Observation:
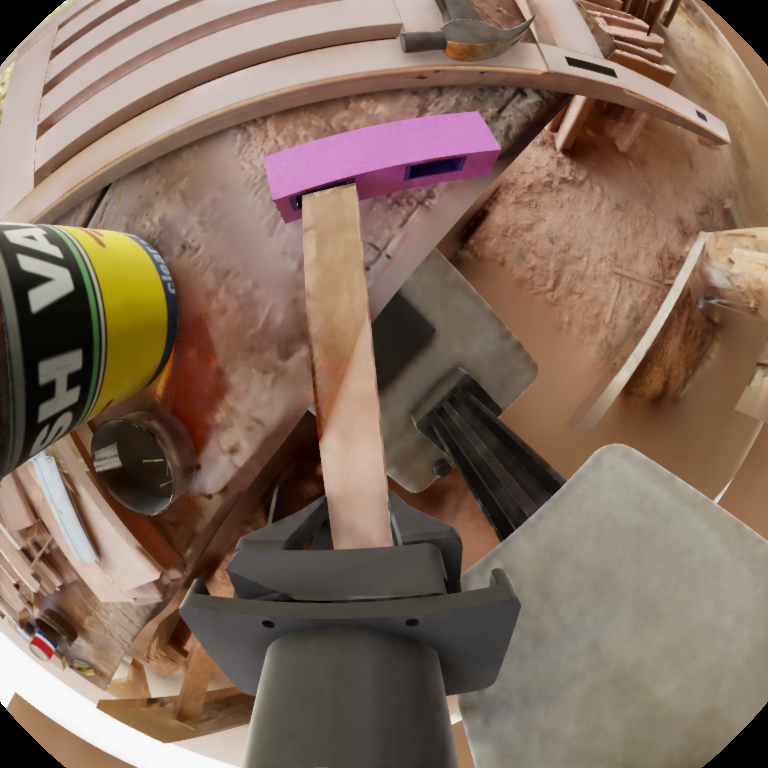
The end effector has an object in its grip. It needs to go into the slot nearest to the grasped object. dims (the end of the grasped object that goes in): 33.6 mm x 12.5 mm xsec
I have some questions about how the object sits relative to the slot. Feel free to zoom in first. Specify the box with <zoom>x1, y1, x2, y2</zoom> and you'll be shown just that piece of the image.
<zoom>230, 150, 490, 410</zoom>
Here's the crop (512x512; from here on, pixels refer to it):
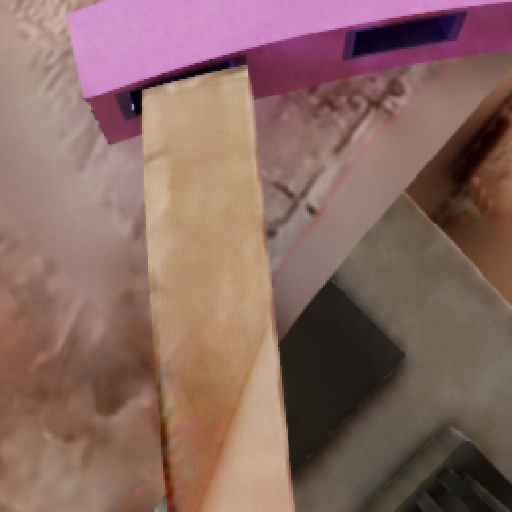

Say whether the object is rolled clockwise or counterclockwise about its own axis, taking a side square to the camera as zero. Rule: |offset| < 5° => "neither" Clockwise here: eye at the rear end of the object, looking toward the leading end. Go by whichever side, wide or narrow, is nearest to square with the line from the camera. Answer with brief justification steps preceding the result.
Across its leading end, its midline runs from (146, 96) to (249, 74)
Square to the camera, that would run from (144, 90) to (250, 80)
So it's rolled about 12° counterclockwise
=> counterclockwise

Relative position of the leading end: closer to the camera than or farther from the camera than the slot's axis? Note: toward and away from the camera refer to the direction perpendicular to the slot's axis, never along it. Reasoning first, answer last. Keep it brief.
Leading end at (197, 84), slot at (183, 87)
Gap along the axis ≈ 3.2 mm
Pushed straight in, it lands at (194, 77)
Its miss has a component of 6.5 px closer to the camera
Scale that way ≈ 1.73 px/mm
Offset = 6.5 / 1.73 = 3.8 mm
=> closer

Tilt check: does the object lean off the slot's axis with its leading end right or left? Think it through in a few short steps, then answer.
Leading end at (197, 84)
50 mm back along its center line: (208, 224)
If it were straight, that would be at (239, 218)
The difference has a component of 31.8 px left
At about 3.48 px/mm, that's 31.8 / 3.48 = 9.1 mm
Its rear end leans asin(9.1 / 50) = 10° that way, so its leading end points right
=> right

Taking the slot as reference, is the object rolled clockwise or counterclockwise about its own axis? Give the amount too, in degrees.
counterclockwise, 6°

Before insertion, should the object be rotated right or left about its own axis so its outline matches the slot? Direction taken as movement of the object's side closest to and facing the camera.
right

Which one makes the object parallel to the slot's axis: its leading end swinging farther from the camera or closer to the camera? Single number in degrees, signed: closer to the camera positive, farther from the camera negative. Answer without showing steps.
+1

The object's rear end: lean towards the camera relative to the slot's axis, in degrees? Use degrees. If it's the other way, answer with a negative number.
+1
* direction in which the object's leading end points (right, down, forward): [-0.11, -0.99, 0.05]
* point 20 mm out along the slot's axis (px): (198, 136)
